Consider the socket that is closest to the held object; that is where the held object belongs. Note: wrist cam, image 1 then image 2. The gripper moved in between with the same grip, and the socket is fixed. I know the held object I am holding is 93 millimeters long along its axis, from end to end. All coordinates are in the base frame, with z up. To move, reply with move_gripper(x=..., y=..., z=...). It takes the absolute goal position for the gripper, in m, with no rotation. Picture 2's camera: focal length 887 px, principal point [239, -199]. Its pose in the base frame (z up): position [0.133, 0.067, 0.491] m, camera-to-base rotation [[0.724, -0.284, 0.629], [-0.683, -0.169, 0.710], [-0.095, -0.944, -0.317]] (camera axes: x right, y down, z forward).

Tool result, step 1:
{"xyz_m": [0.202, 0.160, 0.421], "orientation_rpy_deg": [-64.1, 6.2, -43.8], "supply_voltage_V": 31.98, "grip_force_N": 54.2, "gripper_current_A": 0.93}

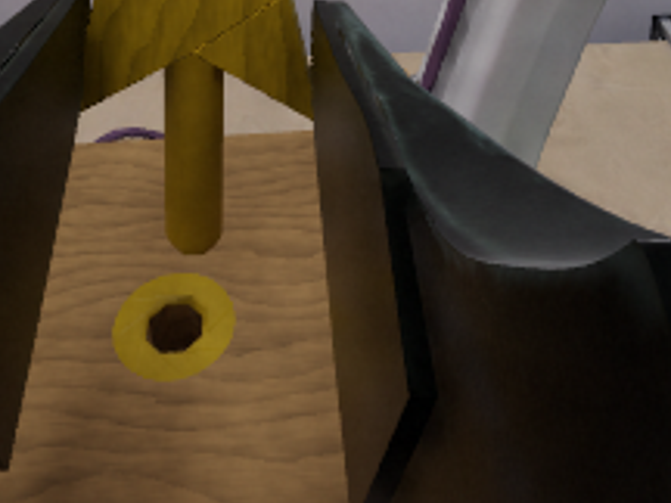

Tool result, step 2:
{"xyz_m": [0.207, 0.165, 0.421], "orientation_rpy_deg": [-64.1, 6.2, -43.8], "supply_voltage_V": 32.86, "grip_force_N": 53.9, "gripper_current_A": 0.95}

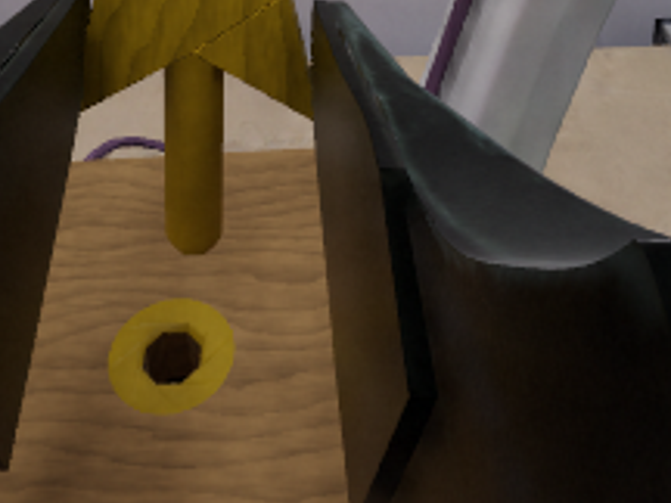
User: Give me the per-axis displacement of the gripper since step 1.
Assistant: [0.005, 0.005, 0.000]
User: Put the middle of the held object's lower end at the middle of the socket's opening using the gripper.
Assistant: move_gripper(x=0.202, y=0.170, z=0.395)
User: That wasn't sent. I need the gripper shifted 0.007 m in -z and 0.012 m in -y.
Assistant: move_gripper(x=0.207, y=0.153, z=0.414)
